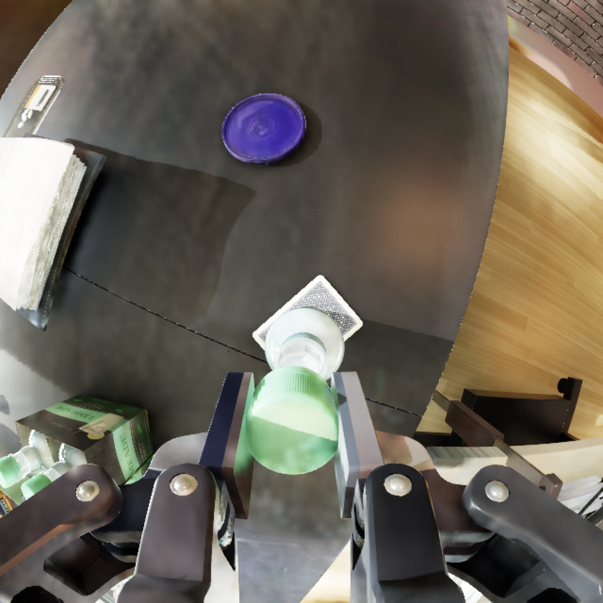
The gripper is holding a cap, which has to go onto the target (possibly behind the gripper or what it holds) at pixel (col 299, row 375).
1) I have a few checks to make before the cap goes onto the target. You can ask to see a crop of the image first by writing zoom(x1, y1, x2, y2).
zoom(230, 300, 380, 450)
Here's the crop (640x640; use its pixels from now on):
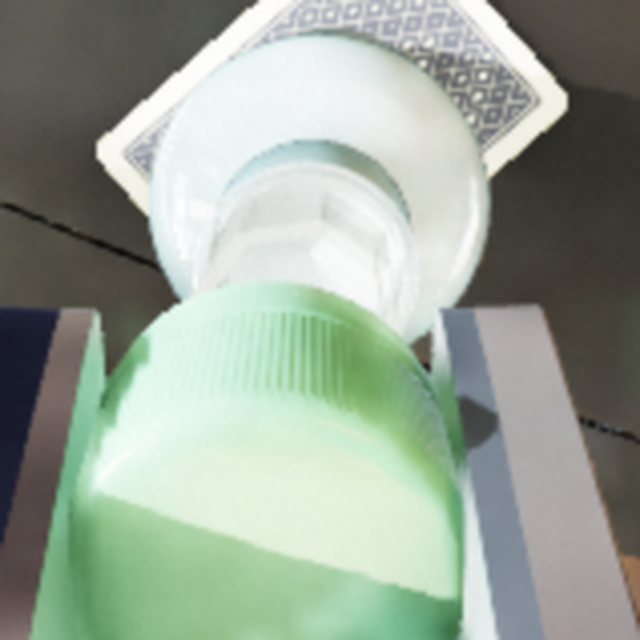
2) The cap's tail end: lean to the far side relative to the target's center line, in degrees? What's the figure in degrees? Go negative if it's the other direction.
+4
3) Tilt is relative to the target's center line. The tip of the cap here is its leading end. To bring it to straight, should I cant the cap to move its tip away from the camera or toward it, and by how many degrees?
Tip away from the camera, 4°
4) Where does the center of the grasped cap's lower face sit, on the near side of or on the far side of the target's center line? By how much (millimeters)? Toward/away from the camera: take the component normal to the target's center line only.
far side, 2 mm
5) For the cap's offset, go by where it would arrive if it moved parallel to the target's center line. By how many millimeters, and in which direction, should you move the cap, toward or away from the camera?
2 mm toward the camera
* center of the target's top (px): [296, 322]
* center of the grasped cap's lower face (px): [270, 434]
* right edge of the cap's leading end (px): [433, 458]
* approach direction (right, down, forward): [0.04, -0.01, 1.00]
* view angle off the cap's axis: 25°
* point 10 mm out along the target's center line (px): [290, 351]
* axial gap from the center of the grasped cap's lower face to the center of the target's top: 27 mm
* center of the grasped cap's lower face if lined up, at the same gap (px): [277, 416]
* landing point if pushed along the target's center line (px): [290, 337]
